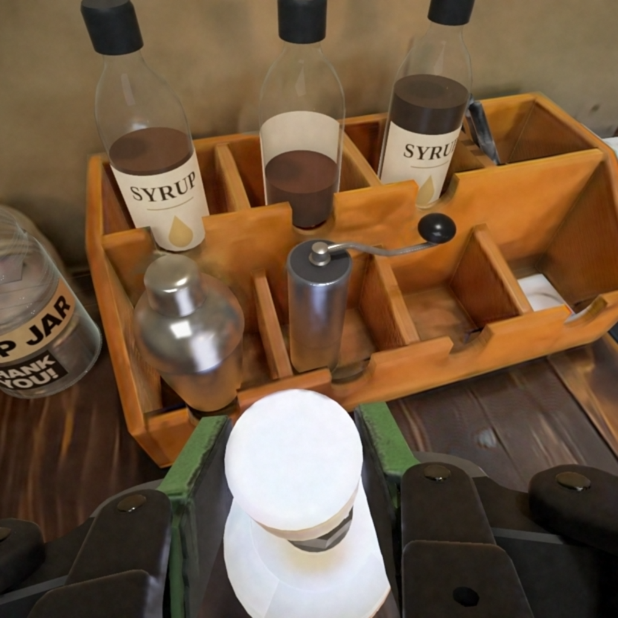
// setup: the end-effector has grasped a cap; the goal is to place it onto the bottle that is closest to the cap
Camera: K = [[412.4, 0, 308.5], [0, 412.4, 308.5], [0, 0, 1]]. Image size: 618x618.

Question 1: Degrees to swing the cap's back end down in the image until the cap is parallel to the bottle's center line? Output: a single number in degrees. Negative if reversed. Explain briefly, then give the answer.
Lower end at (299, 472)
20 mm back along its center line: (292, 450)
If it were straight, that would be at (299, 447)
The difference has a component of 3.6 px down in the image
At about 4.21 px/mm, that's 3.6 / 4.21 = 0.9 mm
Its back end leans asin(0.9 / 20) = 3° that way, so its lower end points up in the image
=> -3
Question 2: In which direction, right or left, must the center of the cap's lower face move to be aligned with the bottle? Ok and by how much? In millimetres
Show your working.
Lower end at (299, 472), bottle at (315, 495)
Gap along the axis ≈ 30.9 mm
Pushed straight on, it lands at (299, 500)
Its miss has a component of 15.9 px left
Scale that way ≈ 2.98 px/mm
Offset = 15.9 / 2.98 = 5.3 mm
=> 5.3 mm right
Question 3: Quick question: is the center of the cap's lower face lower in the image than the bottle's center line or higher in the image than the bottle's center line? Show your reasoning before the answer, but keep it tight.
Lower end at (299, 472), bottle at (315, 495)
Gap along the axis ≈ 30.9 mm
Pushed straight on, it lands at (299, 500)
Its miss has a component of 5.1 px down in the image
Scale that way ≈ 3.19 px/mm
Offset = 5.1 / 3.19 = 1.6 mm
=> Lower
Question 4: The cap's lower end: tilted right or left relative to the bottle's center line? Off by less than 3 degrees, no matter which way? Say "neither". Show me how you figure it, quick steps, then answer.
Lower end at (299, 472)
20 mm back along its center line: (292, 450)
If it were straight, that would be at (299, 447)
The difference has a component of 6.7 px left
At about 4.22 px/mm, that's 6.7 / 4.22 = 1.6 mm
Its back end leans asin(1.6 / 20) = 5° that way, so its lower end points right
=> Right
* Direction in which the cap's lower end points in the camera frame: [0.06, 0.58, 0.81]
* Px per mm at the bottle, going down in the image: 3.2
